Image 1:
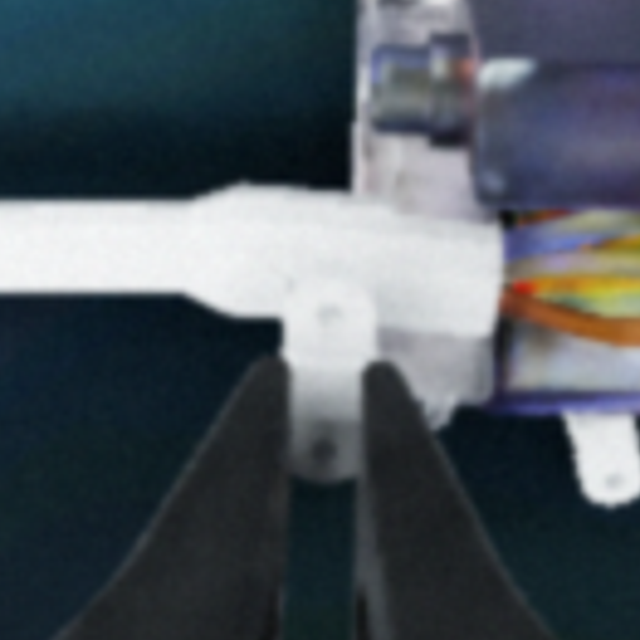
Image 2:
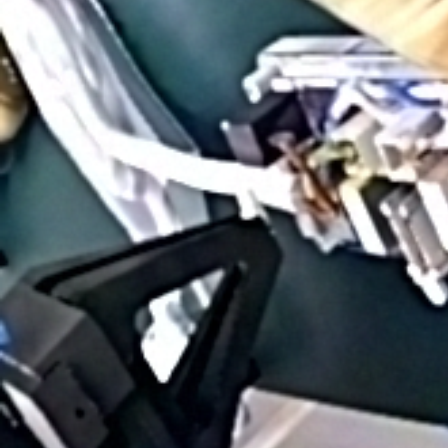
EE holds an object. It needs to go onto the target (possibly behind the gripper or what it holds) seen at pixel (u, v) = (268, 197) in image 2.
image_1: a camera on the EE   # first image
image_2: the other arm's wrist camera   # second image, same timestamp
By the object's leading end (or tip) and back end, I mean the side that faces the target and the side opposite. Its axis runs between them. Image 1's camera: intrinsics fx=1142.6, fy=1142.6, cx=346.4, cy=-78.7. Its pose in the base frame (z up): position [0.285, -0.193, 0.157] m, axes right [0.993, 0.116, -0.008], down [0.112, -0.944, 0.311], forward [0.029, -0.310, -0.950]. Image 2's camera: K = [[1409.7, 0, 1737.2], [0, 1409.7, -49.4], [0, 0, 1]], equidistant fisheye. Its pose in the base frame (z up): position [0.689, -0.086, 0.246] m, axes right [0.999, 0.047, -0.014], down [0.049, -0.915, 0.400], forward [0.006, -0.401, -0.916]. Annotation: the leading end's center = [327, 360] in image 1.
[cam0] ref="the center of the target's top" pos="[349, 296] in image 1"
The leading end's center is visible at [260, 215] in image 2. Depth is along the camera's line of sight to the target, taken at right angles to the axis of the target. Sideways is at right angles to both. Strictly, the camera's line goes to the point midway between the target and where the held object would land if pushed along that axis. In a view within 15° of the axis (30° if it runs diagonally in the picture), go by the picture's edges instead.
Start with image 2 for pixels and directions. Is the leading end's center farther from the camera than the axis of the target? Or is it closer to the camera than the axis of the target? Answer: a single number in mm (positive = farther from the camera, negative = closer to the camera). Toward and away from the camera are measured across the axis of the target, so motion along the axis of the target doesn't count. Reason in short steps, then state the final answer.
Image 2: leading end at [260, 215], target at [268, 197]
Image 1: leading end at [327, 360], target at [349, 296]
Let g be the gap along the axis, d the offset away from image 2's camera, and s the offset downward in image 2
s ≈ 2.7 mm
In image 2 it looks 5.3 mm out along the axis: 0.92 g + 0.38 d = 5.3
In image 1 it looks -1.9 mm across the axis (right is positive): -0.95 d + 0.3 s = -1.9
Solving: g = 4.6 mm, d = 2.9 mm
So: 2.9
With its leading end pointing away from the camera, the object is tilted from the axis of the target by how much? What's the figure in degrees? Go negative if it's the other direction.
0
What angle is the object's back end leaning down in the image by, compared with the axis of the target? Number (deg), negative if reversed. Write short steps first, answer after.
Leading end at [260, 215]
10 mm back along its center line: [237, 233]
If it were straight, that would be at [238, 234]
The difference has a component of 0.8 px up in the image
At about 3.61 px/mm, that's 0.8 / 3.61 = 0.2 mm
Its back end leans asin(0.2 / 10) = 1° that way, so its leading end points down in the image
So: -1
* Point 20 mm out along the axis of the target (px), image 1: [348, 462]
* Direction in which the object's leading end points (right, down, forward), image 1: [0.01, -0.29, 0.96]
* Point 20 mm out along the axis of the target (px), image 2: [223, 234]
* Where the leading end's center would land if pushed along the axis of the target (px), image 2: [270, 207]
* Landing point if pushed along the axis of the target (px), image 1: [328, 327]
